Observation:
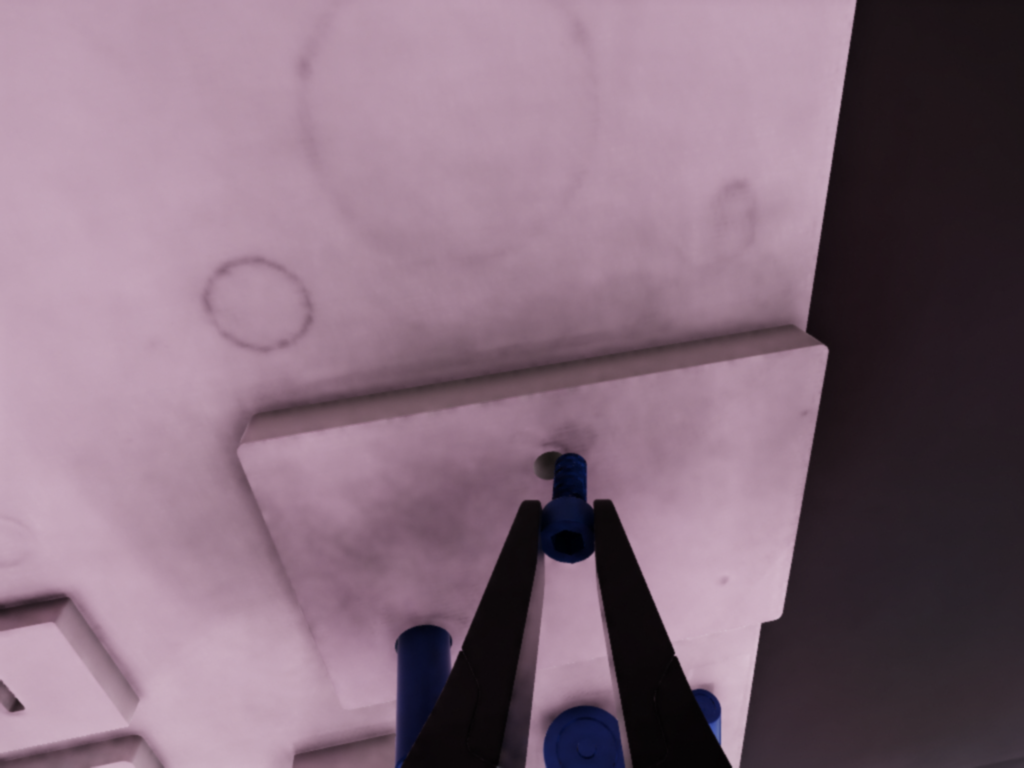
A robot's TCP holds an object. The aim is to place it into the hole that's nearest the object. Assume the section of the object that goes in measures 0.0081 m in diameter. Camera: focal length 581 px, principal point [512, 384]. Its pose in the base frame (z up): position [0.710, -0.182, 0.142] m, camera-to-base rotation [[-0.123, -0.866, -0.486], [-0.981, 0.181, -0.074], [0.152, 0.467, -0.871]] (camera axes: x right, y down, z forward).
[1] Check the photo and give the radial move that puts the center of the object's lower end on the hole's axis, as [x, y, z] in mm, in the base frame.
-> [-2.0, 4.8, 0.0]

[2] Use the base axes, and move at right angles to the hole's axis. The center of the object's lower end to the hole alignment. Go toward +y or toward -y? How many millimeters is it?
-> +y, 4.8 mm

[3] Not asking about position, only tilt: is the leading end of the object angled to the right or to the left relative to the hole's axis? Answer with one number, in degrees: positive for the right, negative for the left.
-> 14.5

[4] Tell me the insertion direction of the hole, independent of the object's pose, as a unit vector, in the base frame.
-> [0.00, 0.00, -1.00]

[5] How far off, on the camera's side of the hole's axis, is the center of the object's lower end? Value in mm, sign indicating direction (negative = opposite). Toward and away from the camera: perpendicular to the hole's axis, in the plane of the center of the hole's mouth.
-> 0.9

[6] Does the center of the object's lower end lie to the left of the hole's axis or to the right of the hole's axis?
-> right

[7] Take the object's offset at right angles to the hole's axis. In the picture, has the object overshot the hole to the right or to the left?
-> It has overshot to the right.

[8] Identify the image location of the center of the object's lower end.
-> [570, 464]

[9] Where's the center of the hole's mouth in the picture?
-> [550, 466]

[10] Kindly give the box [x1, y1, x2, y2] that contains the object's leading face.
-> [554, 451, 586, 477]

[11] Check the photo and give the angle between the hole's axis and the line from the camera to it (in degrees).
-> 38.2 degrees

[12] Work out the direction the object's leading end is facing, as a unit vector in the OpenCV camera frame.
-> [0.11, -0.48, 0.87]

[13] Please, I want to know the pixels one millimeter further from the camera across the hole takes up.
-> 3.0

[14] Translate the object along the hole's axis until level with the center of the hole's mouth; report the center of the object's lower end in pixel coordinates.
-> [567, 456]

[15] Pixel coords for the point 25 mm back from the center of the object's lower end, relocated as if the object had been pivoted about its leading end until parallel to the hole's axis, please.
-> [597, 531]
